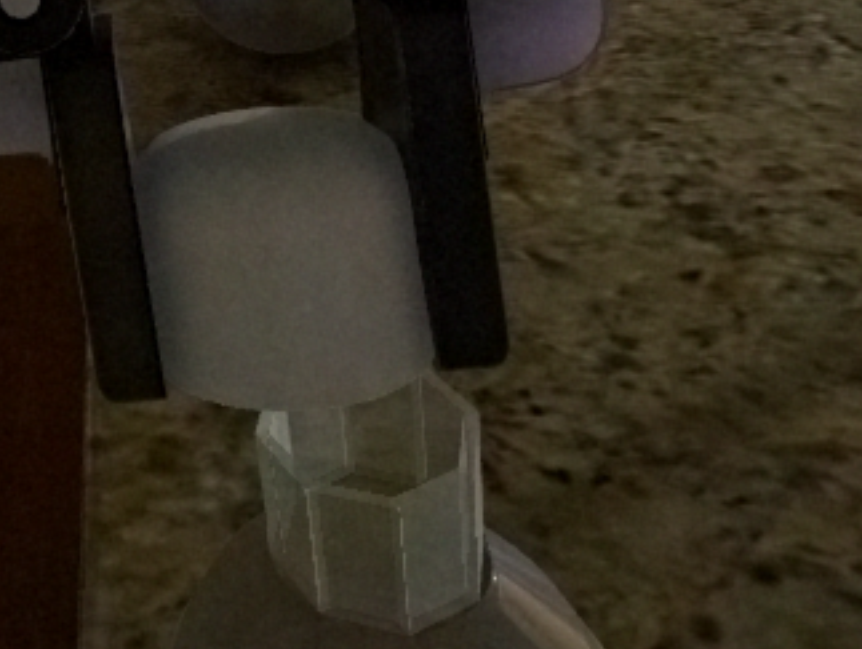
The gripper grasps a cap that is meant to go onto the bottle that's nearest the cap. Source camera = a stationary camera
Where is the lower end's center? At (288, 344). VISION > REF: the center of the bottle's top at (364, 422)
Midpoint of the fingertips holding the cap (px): (285, 342)
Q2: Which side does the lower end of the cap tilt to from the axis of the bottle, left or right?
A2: Right
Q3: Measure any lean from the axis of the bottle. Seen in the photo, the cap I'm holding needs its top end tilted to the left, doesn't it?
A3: No
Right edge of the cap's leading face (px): (437, 339)
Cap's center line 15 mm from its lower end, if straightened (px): (274, 226)
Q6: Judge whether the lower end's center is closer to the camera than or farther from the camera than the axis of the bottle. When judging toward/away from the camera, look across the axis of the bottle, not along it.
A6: Closer
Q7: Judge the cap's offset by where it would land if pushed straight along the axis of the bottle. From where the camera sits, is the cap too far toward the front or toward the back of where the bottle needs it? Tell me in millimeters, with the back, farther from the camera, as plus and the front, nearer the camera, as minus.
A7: -2.5 mm
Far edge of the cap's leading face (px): (287, 287)
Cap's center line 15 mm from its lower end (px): (267, 207)
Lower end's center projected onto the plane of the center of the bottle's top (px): (299, 437)
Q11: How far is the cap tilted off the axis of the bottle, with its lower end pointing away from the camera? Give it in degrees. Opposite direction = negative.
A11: -15
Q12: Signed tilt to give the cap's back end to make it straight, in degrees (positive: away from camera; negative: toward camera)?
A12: -15°
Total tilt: 16°
